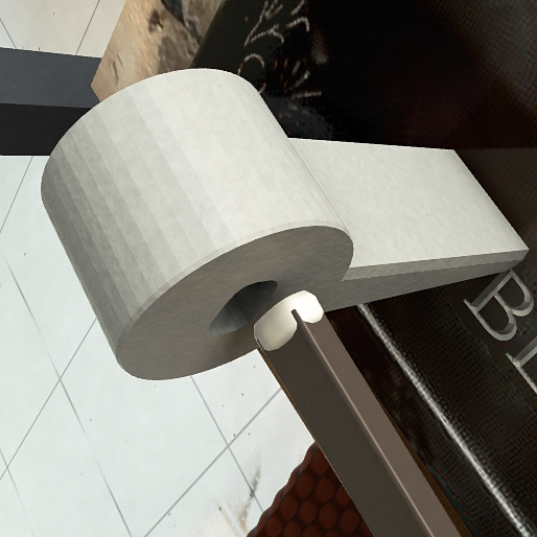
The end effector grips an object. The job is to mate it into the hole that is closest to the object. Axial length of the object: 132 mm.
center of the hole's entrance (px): (241, 308)
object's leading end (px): (277, 306)
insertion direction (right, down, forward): [-0.47, -0.79, 0.38]
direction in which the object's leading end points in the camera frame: [-0.51, -0.84, 0.20]
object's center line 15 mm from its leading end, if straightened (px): (340, 414)
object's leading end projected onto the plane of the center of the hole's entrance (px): (266, 286)
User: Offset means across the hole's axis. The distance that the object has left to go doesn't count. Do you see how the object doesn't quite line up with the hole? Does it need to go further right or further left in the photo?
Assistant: It needs to go further left.
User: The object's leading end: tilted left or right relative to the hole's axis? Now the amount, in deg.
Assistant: 1 degree left
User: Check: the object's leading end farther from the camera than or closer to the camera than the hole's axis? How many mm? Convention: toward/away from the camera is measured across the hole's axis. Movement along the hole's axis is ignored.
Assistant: 2.3 mm closer
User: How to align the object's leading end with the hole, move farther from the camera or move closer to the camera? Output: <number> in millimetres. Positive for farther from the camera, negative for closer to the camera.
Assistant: +2.3
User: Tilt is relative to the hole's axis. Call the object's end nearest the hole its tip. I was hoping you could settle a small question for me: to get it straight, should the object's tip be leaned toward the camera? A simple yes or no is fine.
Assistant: No
